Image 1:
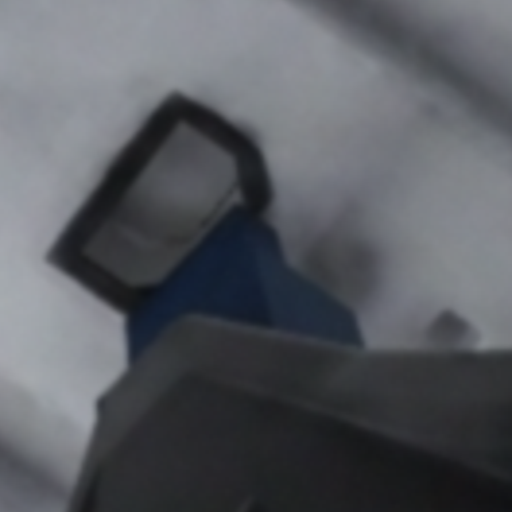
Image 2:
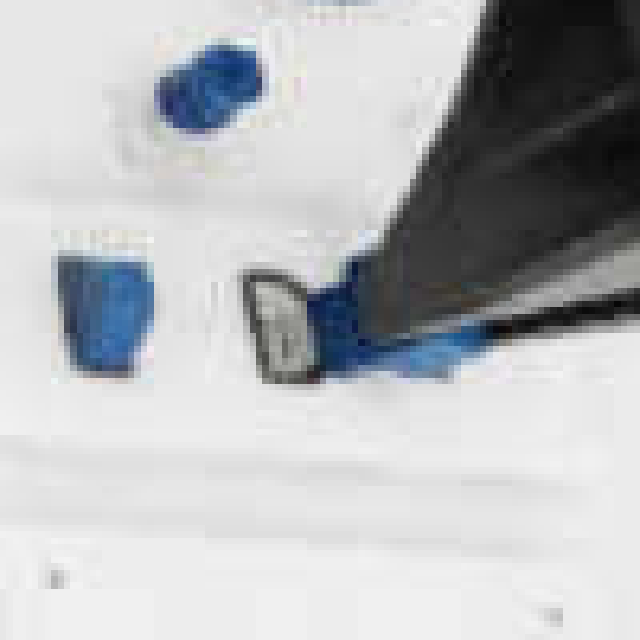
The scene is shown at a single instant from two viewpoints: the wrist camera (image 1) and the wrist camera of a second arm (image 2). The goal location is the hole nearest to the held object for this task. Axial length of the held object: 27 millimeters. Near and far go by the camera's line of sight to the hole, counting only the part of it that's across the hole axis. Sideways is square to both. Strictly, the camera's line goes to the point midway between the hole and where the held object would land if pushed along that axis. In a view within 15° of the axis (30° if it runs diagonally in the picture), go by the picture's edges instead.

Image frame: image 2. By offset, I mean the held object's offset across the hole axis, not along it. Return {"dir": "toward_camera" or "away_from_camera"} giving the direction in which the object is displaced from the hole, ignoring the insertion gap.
{"dir": "away_from_camera"}

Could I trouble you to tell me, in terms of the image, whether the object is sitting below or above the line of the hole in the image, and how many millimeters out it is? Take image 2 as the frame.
Below, 5 mm

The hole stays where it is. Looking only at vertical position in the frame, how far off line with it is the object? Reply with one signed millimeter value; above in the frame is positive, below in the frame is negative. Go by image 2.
-5 mm

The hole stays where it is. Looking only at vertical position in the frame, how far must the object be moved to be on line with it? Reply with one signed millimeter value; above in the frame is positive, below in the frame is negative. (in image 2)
+5 mm

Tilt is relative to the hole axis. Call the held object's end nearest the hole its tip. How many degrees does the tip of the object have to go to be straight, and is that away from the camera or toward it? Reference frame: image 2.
13°, away from the camera

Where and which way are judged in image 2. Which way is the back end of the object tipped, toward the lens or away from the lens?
Away from the lens
